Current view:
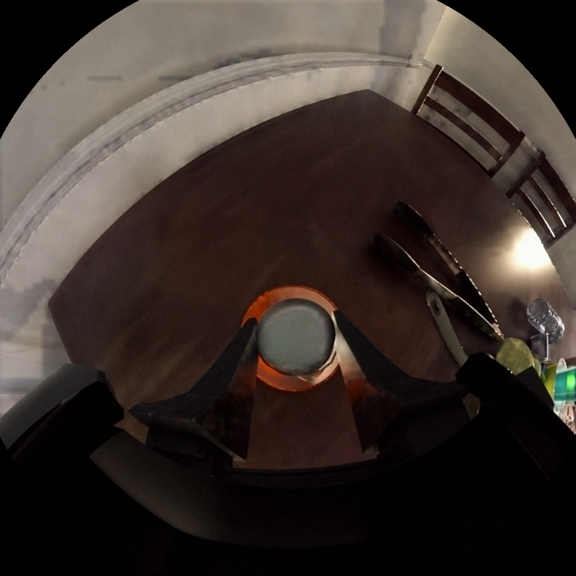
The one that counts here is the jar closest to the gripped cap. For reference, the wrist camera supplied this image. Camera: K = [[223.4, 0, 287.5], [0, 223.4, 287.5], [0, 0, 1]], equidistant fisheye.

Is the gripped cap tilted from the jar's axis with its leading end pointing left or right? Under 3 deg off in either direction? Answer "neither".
Right
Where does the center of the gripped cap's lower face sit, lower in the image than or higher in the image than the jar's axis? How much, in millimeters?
Higher, 2 mm
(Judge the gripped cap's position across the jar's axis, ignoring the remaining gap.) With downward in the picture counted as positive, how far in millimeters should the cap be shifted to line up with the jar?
+2 mm
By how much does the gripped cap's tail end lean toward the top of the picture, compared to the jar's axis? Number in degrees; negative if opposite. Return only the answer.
16.6
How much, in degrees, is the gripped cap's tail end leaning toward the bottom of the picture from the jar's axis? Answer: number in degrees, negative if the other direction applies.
-16.6
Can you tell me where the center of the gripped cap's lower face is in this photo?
[296, 340]
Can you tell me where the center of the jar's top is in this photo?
[310, 344]
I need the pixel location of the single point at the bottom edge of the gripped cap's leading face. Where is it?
[296, 377]
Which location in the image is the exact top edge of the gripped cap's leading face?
[296, 307]
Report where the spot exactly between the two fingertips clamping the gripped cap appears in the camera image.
[290, 321]
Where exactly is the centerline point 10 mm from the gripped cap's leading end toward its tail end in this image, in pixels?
[295, 333]
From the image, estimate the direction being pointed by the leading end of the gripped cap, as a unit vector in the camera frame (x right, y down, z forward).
[0.08, 0.57, 0.82]
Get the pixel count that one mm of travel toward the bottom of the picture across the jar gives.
1.6
